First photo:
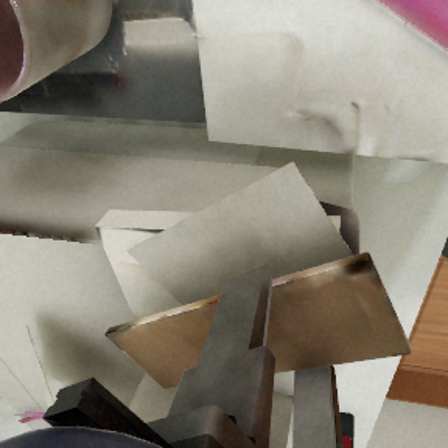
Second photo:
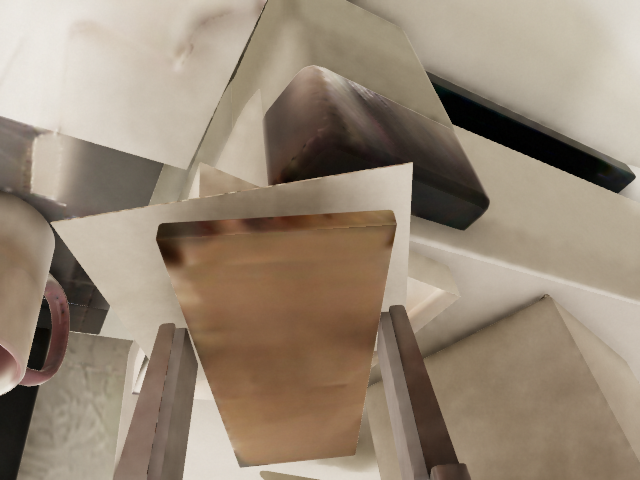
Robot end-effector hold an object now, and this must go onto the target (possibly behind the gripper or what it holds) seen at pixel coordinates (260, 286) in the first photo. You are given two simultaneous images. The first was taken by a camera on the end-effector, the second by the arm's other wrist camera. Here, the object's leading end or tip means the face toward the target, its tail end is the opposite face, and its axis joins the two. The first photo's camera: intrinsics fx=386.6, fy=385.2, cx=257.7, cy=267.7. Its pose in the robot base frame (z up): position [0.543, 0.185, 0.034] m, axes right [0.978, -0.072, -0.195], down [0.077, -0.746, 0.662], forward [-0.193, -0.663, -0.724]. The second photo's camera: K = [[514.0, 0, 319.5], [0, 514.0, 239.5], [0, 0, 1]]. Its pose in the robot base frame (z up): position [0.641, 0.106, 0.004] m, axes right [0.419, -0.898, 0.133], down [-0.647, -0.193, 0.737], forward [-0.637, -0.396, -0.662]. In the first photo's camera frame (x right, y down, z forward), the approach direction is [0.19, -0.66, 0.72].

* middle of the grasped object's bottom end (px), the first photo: (244, 334)
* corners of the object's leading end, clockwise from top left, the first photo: (107, 325), (368, 250), (410, 344), (167, 386)
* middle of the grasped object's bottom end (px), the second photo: (292, 368)
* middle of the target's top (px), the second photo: (265, 297)
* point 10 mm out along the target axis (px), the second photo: (267, 322)
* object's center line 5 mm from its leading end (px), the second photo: (292, 382)
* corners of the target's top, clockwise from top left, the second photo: (48, 222), (413, 162), (404, 345), (167, 386)
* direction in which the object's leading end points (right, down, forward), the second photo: [-0.07, -0.73, 0.68]
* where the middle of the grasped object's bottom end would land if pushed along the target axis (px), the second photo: (285, 307)
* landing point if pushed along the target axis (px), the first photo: (254, 298)
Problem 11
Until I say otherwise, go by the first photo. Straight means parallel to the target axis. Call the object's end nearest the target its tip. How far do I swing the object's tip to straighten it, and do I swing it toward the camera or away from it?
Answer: 3.3°, toward the camera
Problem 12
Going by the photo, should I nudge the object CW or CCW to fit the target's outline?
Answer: Nudge it 5.3° CCW.
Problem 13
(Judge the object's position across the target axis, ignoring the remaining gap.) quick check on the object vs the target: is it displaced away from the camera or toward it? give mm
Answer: away from the camera, 9.9 mm
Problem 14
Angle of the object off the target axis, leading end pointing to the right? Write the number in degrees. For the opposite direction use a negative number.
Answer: +1.3
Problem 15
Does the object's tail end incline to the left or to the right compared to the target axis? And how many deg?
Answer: left, 1.3°
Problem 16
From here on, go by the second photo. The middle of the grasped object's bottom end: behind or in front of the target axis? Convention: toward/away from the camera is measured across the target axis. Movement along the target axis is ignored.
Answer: behind
